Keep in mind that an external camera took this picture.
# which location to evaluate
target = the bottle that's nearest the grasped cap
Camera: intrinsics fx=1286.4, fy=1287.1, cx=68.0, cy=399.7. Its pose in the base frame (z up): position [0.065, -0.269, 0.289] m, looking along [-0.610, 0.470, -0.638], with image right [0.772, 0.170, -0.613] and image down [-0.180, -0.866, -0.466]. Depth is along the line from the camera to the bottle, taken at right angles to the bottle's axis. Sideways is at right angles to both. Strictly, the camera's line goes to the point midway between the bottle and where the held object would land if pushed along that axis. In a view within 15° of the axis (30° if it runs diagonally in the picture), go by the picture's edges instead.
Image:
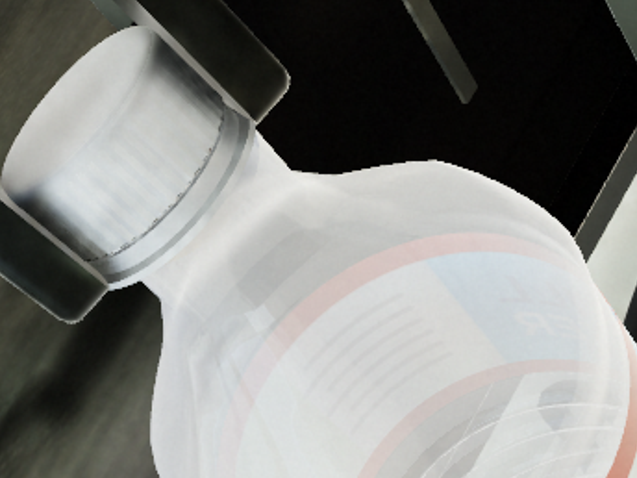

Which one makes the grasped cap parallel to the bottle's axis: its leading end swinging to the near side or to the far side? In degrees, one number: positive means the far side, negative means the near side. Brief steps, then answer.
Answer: Leading end at (170, 198)
10 mm back along its center line: (110, 145)
If it were straight, that would be at (120, 149)
The difference has a component of 12.1 px to the far side
At about 4.88 px/mm, that's 12.1 / 4.88 = 2.5 mm
Its tail end leans asin(2.5 / 10) = 14° that way, so its leading end points to the near side
=> 14
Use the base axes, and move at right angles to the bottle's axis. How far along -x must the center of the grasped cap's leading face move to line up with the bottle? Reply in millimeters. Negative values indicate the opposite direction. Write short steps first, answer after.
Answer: Move right ≈ 1.6 mm, along [0.77, 0.64, 0.00]
Move to the far side ≈ 0.3 mm, along [-0.64, 0.77, 0.00]
x: 1.6 × 0.77 + 0.3 × -0.64 = 1.0 mm
=> -1.0
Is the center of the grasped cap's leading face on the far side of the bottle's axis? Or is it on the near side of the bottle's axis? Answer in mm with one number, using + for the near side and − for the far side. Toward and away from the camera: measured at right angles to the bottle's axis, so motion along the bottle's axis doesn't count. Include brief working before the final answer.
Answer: Leading end at (170, 198), bottle at (232, 243)
Gap along the axis ≈ 12.1 mm
Pushed straight on, it lands at (224, 253)
Its miss has a component of 1.8 px to the near side
Scale that way ≈ 5.19 px/mm
Offset = 1.8 / 5.19 = 0.3 mm
=> 0.3
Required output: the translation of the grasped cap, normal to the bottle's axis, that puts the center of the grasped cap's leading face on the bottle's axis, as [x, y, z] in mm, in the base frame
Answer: [1.0, 1.3, 0.0]
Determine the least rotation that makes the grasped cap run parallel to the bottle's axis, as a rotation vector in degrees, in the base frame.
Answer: [9, 12, 0]
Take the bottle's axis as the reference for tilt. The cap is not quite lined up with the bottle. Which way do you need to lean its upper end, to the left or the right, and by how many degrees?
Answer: To the right, 3°
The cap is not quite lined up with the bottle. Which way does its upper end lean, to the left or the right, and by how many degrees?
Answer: To the left, 3°
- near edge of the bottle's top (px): (278, 289)
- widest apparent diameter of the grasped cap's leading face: 234 px
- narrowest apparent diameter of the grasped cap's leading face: 90 px
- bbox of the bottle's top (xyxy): [154, 164, 316, 324]
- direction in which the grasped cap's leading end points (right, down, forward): [0.72, 0.55, 0.42]
